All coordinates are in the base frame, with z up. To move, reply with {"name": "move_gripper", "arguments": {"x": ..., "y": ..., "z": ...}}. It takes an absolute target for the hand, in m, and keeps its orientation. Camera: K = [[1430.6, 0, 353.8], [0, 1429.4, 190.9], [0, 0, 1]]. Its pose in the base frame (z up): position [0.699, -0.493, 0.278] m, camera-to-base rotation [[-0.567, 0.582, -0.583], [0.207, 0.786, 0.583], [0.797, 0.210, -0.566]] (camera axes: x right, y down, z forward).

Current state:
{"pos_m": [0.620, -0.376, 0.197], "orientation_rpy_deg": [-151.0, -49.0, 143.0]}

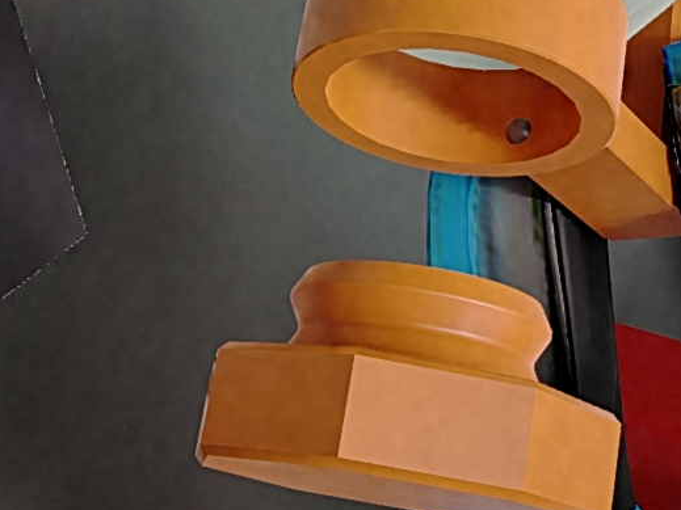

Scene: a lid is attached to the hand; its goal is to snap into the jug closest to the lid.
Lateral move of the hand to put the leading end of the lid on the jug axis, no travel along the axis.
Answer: {"name": "move_gripper", "arguments": {"x": 0.619, "y": -0.374, "z": 0.196}}
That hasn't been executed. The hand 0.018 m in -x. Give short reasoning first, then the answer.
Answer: Now at [0.620, -0.376, 0.197]
Move by [-0.018, 0.000, 0.000]
x: 0.620 - 0.018 = 0.602
y: -0.376 + 0.000 = -0.376
z: 0.197 + 0.000 = 0.197
Answer: {"name": "move_gripper", "arguments": {"x": 0.602, "y": -0.376, "z": 0.197}}
